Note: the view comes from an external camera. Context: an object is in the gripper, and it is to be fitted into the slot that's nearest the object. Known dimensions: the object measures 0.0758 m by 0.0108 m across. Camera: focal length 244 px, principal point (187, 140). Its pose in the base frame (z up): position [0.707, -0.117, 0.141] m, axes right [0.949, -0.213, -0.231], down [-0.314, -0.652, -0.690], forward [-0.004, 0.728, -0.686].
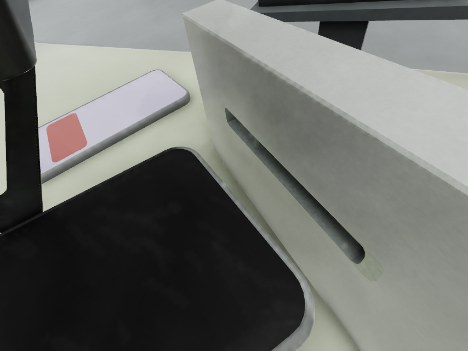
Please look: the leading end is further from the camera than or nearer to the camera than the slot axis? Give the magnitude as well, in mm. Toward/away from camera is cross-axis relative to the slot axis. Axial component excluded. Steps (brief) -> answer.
Leading end at (239, 204), slot at (274, 166)
Gap along the axis ≈ 19.6 mm
Pushed straight in, it lands at (286, 179)
Its miss has a component of 4.0 px nearer to the camera
Scale that way ≈ 1.05 px/mm
Offset = 4.0 / 1.05 = 3.8 mm
Answer: nearer, 3.8 mm

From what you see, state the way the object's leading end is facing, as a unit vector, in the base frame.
[0.96, 0.28, -0.06]

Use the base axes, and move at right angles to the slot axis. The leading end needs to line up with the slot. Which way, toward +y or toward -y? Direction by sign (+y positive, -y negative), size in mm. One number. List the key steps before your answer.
Move toward the bottom of the picture ≈ -6.4 mm, along [0.15, -0.85, -0.50]
Move further from the camera ≈ 3.9 mm, along [-0.08, 0.49, -0.87]
y: -6.4 × -0.85 + 3.9 × 0.49 = 7.4 mm
Answer: 7.4

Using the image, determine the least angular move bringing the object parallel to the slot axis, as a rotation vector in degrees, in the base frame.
[1, -3, -6]

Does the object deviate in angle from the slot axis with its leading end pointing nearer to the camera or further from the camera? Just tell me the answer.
further

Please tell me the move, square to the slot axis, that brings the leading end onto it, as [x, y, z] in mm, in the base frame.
[-1.3, 7.3, -0.2]

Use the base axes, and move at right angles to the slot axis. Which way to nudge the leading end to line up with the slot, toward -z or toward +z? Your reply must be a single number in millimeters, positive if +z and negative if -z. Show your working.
Move toward the bottom of the picture ≈ -6.4 mm, along [0.15, -0.85, -0.50]
Move further from the camera ≈ 3.9 mm, along [-0.08, 0.49, -0.87]
z: -6.4 × -0.5 + 3.9 × -0.87 = -0.2 mm
Answer: -0.2
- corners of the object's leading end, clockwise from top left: (193, 144), (318, 286), (311, 298), (196, 160)
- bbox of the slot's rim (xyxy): [225, 108, 364, 263]
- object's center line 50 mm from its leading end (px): (104, 287)
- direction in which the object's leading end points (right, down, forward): [0.87, -0.44, 0.24]
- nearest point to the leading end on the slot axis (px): (229, 189)
